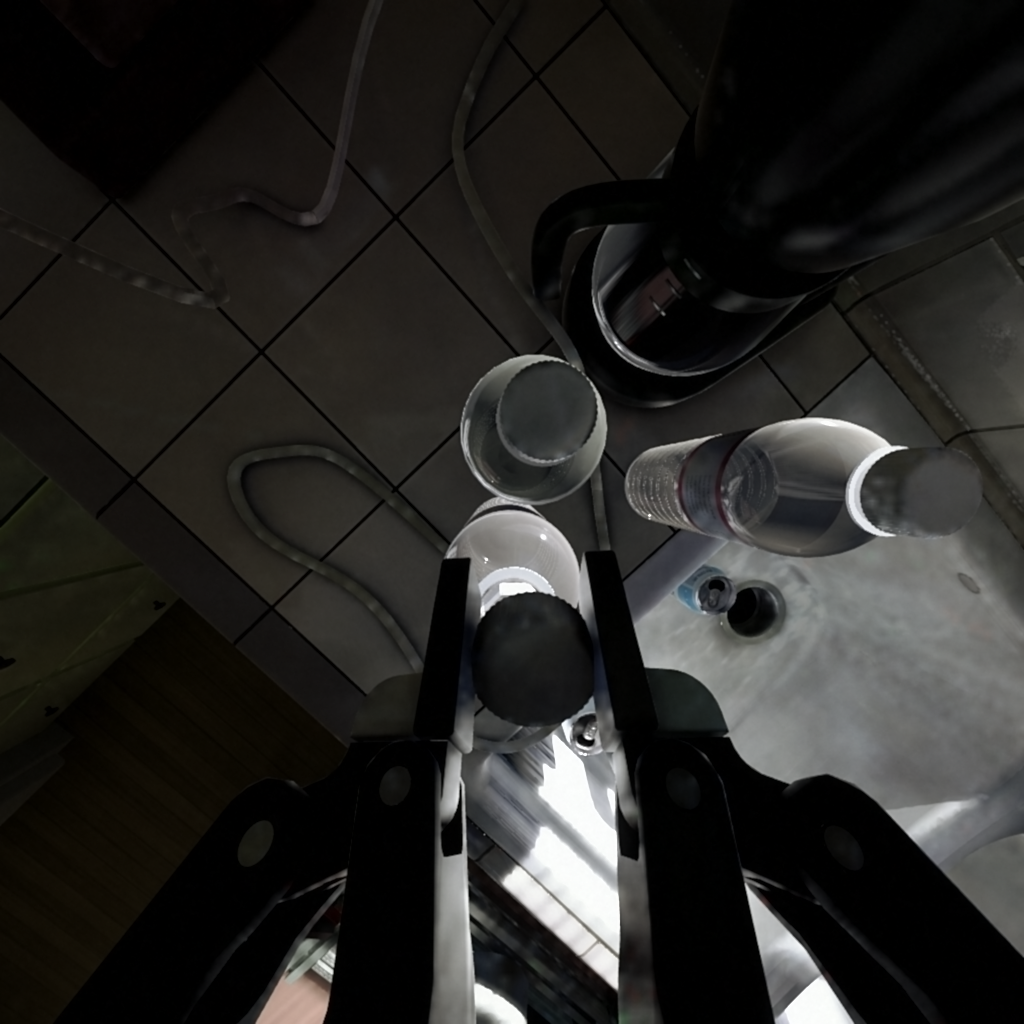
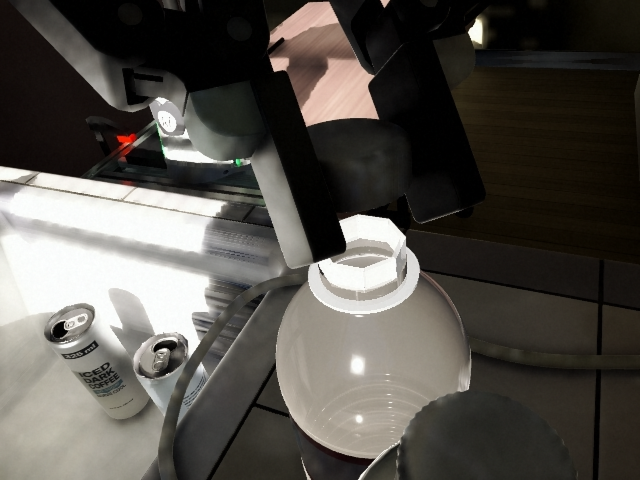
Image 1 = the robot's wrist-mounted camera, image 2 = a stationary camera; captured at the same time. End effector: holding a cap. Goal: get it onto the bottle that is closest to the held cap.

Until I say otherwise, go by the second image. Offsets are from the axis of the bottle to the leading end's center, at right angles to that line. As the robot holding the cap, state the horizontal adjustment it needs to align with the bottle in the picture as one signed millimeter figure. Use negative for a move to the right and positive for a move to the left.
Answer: -1.4 mm
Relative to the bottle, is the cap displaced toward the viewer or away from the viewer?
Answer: Toward the viewer
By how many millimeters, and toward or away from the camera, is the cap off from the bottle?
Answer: 5.8 mm toward the camera.
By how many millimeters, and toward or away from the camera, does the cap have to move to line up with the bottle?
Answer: 5.8 mm away from the camera.
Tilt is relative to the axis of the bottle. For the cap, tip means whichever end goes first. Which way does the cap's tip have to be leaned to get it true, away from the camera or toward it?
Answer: Away
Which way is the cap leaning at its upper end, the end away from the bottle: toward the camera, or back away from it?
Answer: Back away from it
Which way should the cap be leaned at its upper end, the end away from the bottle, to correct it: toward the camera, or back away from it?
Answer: Toward the camera
